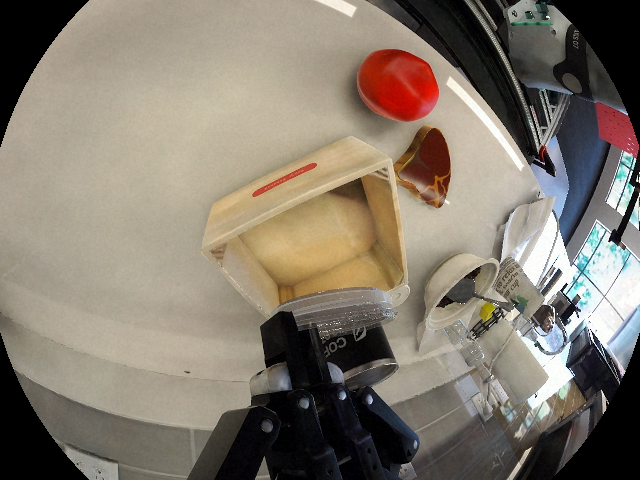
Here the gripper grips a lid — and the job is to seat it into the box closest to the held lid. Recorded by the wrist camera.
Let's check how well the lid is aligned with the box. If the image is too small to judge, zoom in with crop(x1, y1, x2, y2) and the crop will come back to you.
crop(110, 60, 430, 380)
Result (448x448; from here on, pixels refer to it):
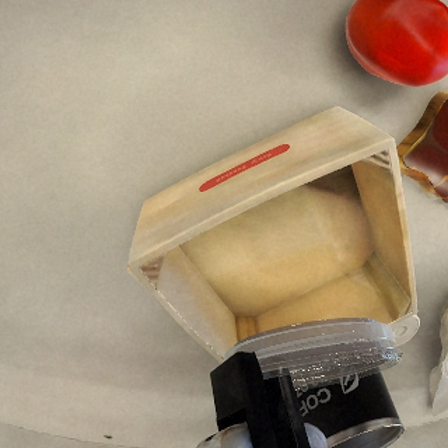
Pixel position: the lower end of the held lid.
(307, 342)
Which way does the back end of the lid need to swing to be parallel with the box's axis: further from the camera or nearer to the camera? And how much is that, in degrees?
22.8° nearer
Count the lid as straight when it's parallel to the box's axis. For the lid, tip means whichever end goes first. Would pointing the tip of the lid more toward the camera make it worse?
Yes
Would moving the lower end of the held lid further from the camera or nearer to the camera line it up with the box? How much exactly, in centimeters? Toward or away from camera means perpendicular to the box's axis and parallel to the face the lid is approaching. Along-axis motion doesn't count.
0.7 cm further
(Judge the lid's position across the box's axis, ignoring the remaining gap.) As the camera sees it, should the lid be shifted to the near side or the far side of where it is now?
the far side
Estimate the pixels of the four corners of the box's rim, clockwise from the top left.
(137, 265), (386, 147), (412, 311), (251, 385)
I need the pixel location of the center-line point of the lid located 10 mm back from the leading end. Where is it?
(311, 363)
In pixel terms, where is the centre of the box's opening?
(304, 296)
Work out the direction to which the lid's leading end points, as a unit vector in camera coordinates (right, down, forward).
[-0.15, -0.86, 0.48]
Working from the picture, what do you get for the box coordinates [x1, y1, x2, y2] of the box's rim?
[137, 147, 412, 385]
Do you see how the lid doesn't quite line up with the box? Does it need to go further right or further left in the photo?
It needs to go further right.
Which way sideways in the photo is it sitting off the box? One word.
left
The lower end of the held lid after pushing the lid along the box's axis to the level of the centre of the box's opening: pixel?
(289, 293)
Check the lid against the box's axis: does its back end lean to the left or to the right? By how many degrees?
11.4° left
